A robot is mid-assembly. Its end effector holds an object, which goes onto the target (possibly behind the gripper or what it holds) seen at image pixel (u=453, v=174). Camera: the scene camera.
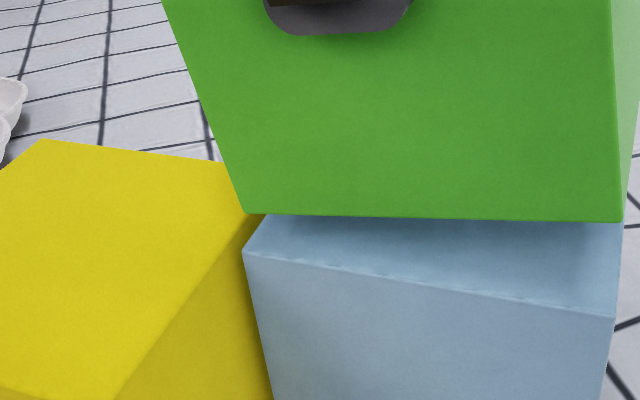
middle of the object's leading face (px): (458, 120)
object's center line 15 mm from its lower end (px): (446, 55)
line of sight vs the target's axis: 55.6°
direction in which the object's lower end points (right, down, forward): [0.26, 0.82, 0.51]
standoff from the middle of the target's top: 11.4 mm
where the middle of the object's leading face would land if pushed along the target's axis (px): (457, 165)
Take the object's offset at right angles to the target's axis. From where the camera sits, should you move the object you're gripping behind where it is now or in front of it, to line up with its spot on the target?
In front
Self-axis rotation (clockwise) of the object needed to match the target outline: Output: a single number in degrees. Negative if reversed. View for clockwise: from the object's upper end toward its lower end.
-1.4
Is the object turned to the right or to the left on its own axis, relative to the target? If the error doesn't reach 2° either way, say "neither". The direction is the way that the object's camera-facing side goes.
neither
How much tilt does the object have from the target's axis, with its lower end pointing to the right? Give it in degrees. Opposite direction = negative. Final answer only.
9.7
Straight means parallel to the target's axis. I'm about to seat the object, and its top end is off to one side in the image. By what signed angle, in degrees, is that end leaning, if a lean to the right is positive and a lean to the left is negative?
-9.7°
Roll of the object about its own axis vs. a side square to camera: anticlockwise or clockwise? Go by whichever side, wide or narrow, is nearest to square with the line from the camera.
clockwise
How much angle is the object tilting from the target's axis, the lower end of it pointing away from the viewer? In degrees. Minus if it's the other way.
-2.4
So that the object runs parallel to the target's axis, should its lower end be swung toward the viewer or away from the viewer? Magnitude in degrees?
2.4° away
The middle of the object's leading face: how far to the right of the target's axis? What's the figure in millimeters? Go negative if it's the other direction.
0.9
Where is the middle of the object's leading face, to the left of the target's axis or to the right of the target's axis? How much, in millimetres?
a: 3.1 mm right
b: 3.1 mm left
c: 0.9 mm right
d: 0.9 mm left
c
